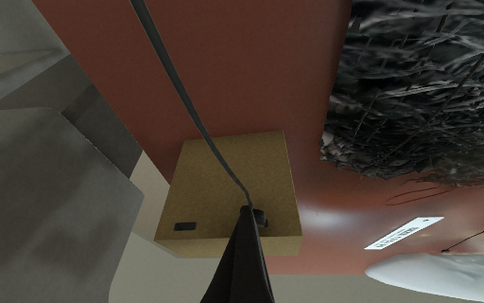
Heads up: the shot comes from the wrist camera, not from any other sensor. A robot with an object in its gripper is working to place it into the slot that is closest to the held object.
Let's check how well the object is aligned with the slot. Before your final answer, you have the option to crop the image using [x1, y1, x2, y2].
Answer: [200, 160, 300, 260]
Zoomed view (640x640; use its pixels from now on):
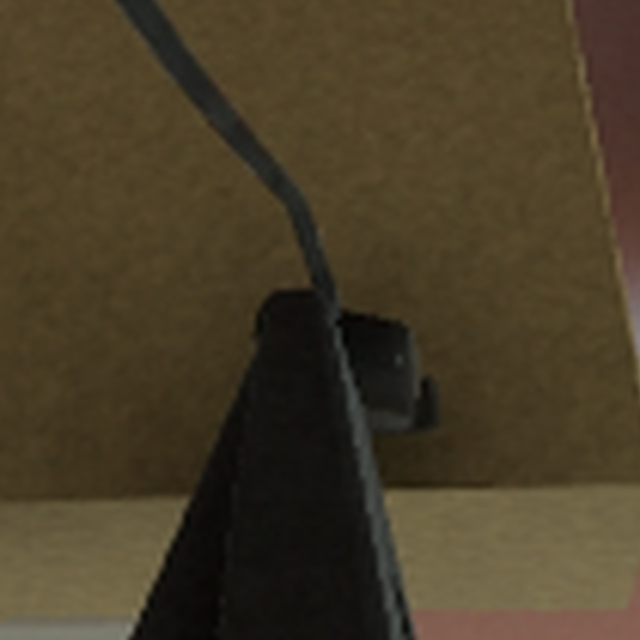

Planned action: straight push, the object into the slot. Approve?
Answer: No. Turn the object 15 degrees counterclockwise, as seen from its tail end. Then guide it straight in.

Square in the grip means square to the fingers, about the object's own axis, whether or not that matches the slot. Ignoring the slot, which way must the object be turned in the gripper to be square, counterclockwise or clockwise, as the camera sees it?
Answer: It must be turned counterclockwise in the gripper.
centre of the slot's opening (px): x=356, y=405
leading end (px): x=348, y=384
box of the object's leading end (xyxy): [273, 347, 425, 424]
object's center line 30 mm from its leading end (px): x=282, y=192
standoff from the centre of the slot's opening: 4.0 mm
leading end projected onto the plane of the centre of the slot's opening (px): x=354, y=403
